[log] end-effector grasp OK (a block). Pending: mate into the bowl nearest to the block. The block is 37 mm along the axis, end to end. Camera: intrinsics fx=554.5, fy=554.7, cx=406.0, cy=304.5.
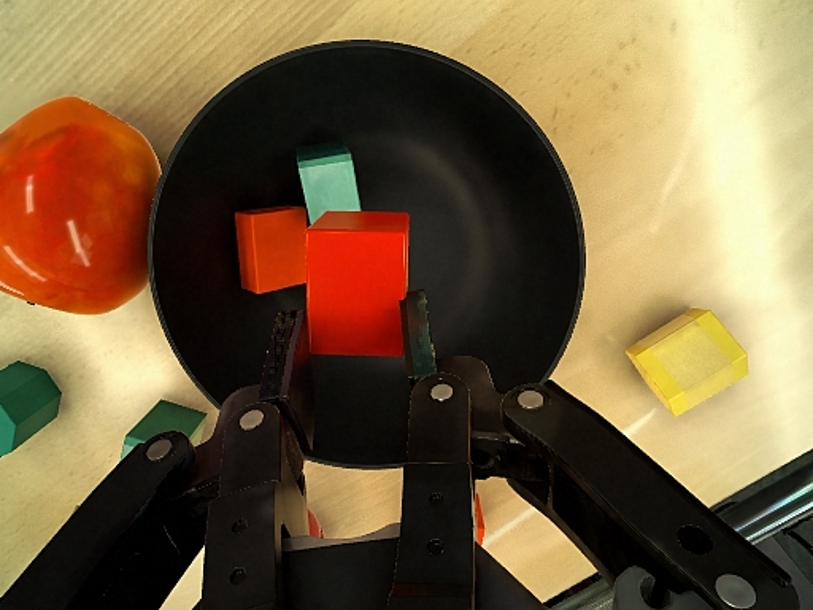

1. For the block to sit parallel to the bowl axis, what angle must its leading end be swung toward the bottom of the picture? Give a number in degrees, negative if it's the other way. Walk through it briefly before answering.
Leading end at (367, 264)
30 mm back along its center line: (358, 289)
If it were straight, that would be at (357, 288)
The difference has a component of 1.2 px toward the bottom of the picture
At about 3.38 px/mm, that's 1.2 / 3.38 = 0.4 mm
Its rear end leans asin(0.4 / 30) = 1° that way, so its leading end points toward the top of the picture
Answer: 1
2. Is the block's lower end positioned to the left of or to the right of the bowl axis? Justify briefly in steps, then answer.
Leading end at (367, 264), bowl at (365, 279)
Gap along the axis ≈ 26.8 mm
Pushed straight in, it lands at (373, 249)
Its miss has a component of 8.3 px to the right
Scale that way ≈ 2.58 px/mm
Offset = 8.3 / 2.58 = 3.2 mm
Answer: right
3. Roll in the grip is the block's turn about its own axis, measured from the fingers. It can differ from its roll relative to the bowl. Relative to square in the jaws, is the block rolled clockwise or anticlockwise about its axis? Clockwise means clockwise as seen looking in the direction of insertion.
clockwise
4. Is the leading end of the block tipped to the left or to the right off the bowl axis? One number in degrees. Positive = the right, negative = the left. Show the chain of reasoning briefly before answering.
Leading end at (367, 264)
30 mm back along its center line: (358, 289)
If it were straight, that would be at (357, 288)
The difference has a component of 0.9 px to the right
At about 3.49 px/mm, that's 0.9 / 3.49 = 0.3 mm
Its rear end leans asin(0.3 / 30) = 1° that way, so its leading end points to the left
Answer: -1
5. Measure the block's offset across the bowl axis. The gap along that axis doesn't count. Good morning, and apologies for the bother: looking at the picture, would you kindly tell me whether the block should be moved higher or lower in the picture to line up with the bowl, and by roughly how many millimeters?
Lower, by 11.8 mm
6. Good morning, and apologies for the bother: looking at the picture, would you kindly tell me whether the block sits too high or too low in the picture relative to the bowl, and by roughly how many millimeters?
Too high, by 11.8 mm
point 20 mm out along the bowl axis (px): (360, 293)
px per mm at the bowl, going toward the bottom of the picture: 2.5
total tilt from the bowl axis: 1 degree
